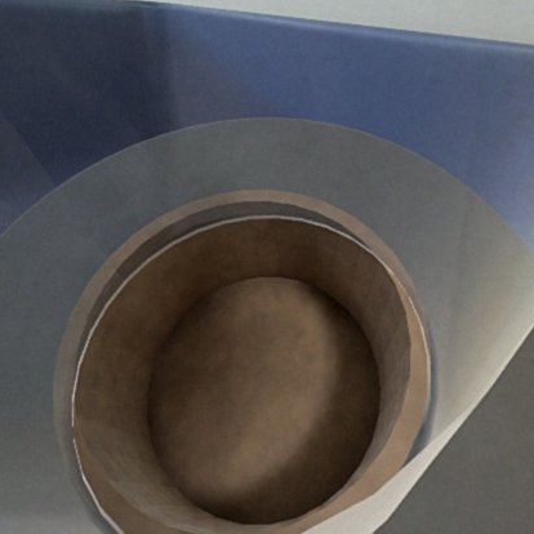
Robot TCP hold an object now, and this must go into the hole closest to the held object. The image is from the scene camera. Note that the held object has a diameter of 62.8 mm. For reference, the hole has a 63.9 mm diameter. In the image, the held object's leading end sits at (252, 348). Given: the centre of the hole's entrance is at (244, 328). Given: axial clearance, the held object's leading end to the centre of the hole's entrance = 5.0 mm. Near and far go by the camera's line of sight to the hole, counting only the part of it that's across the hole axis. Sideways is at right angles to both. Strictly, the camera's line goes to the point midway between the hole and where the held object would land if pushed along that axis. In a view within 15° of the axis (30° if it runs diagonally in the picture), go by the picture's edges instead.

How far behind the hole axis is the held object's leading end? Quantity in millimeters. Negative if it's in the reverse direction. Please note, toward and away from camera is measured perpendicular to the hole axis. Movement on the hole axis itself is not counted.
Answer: -6

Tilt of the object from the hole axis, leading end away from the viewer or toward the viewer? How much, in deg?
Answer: 5.0° toward
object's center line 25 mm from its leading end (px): (223, 269)
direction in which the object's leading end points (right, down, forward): [0.05, 0.64, 0.76]
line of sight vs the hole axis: 22.5°
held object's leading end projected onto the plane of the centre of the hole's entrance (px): (255, 356)
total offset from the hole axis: 6 mm
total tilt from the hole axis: 5.0°
